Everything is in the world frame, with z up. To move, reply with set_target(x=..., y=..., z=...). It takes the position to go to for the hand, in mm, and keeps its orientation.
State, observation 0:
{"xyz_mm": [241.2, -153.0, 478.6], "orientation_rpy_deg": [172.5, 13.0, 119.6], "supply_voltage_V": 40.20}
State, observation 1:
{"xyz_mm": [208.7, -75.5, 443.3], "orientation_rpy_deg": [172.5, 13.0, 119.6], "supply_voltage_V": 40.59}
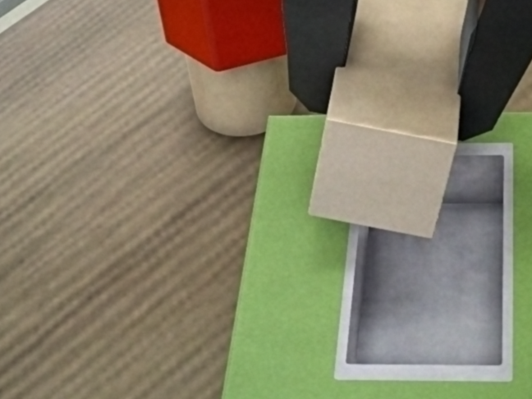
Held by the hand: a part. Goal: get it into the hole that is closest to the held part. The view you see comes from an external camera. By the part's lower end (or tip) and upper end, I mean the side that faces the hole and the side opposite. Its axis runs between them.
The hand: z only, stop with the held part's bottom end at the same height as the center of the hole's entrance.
set_target(x=208.7, y=-75.5, z=433.5)

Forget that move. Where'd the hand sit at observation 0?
[241.2, -153.0, 478.6]
